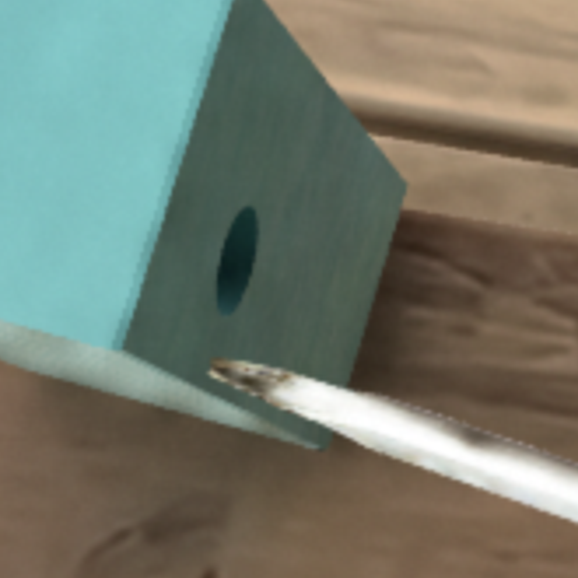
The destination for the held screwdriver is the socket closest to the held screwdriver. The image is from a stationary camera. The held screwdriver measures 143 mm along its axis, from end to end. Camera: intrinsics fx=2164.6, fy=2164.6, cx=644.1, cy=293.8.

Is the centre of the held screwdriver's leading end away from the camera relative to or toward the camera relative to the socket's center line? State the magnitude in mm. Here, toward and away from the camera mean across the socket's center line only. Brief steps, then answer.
Leading end at [210, 364], socket at [237, 261]
Gap along the axis ≈ 0.8 mm
Pushed straight in, it lands at [200, 362]
Its miss has a component of 7.9 px toward the camera
Scale that way ≈ 3.6 px/mm
Offset = 7.9 / 3.6 = 2.2 mm
=> Toward, 2.2 mm
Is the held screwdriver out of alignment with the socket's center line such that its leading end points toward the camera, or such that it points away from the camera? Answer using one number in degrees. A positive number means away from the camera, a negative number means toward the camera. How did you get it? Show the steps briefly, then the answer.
Leading end at [210, 364]
20 mm back along its center line: [434, 444]
If it were straight, that would be at [443, 428]
The difference has a component of 3.0 px toward the camera
At about 2.32 px/mm, that's 3.0 / 2.32 = 1.3 mm
Its tail end leans asin(1.3 / 20) = 4° that way, so its leading end points away from the camera
=> +4
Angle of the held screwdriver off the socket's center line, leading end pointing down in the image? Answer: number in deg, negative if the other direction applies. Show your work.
Leading end at [210, 364]
20 mm back along its center line: [434, 444]
If it were straight, that would be at [443, 428]
The difference has a component of 17.4 px down in the image
At about 12.51 px/mm, that's 17.4 / 12.51 = 1.4 mm
Its tail end leans asin(1.4 / 20) = 4° that way, so its leading end points up in the image
=> -4
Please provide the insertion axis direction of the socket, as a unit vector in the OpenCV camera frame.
[-0.96, -0.25, 0.11]
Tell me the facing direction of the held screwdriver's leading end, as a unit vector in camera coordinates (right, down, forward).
[-0.93, -0.31, 0.18]
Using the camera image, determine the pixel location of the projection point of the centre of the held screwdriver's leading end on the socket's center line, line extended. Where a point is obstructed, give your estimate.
[246, 264]
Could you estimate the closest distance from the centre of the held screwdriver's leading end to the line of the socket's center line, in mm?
9.0 mm
